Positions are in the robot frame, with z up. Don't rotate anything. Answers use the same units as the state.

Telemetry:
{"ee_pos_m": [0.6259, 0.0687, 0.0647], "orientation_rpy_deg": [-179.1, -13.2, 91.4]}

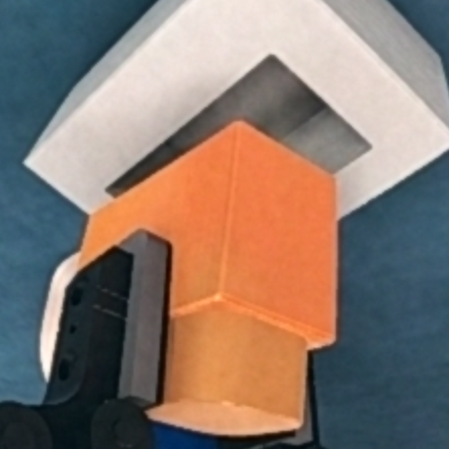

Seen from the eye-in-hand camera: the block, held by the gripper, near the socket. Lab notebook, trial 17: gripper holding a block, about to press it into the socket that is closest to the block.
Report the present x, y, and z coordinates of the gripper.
[0.6259, 0.0687, 0.0647]

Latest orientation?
[-179.1, -13.2, 91.4]
